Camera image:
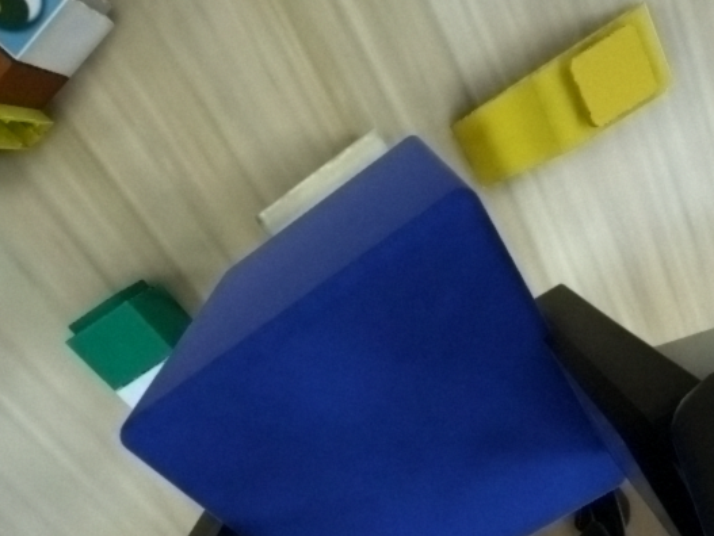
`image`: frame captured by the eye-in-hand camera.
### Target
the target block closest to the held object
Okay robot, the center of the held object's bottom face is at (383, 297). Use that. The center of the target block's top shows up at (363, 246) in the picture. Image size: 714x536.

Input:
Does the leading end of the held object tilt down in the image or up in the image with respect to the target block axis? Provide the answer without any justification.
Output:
Up
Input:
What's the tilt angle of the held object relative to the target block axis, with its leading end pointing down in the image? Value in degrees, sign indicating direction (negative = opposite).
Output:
-8.0
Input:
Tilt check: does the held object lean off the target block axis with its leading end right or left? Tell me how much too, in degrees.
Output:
Left, 0.2 deg
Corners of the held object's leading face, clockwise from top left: (214, 264), (415, 131), (526, 326), (358, 423)
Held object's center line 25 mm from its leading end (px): (390, 353)
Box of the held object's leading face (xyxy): [214, 131, 526, 423]
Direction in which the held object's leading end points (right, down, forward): [-0.13, -0.43, 0.90]
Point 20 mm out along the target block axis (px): (363, 256)
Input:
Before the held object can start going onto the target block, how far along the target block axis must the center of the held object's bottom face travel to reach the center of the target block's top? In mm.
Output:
Unclear when looking along the axis: about 60 to 78 mm. A side view would help.
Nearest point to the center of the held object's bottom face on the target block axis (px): (366, 295)
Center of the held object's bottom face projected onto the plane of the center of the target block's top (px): (374, 247)
